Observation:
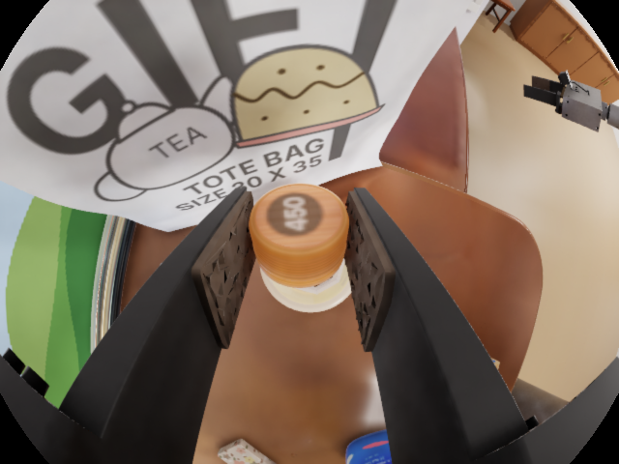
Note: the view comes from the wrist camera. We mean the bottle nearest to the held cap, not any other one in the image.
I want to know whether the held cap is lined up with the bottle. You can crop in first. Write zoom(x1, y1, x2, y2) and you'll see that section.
zoom(200, 160, 370, 330)
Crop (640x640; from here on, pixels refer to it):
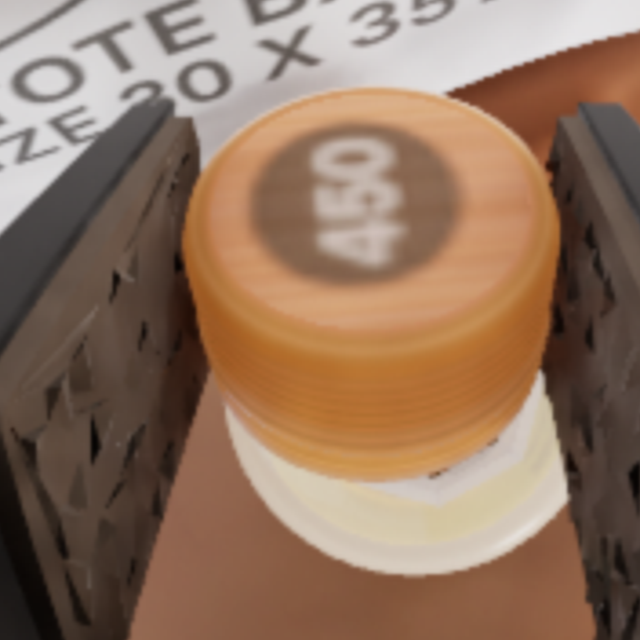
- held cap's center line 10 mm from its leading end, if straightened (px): (372, 327)
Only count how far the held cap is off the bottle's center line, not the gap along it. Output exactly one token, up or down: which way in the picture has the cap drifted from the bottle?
up
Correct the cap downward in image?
Yes
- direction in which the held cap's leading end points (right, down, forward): [0.00, 0.63, 0.78]
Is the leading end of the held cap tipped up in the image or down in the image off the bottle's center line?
down
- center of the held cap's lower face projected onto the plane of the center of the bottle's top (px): (378, 338)
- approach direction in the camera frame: [-0.01, 0.12, 0.99]
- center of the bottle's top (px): (425, 383)
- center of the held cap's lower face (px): (376, 333)
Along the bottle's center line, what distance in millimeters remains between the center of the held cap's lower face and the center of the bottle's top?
Unclear when looking along the axis: roughly 5 to 16 mm. A look from the side would settle it.
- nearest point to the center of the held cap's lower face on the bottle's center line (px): (428, 383)
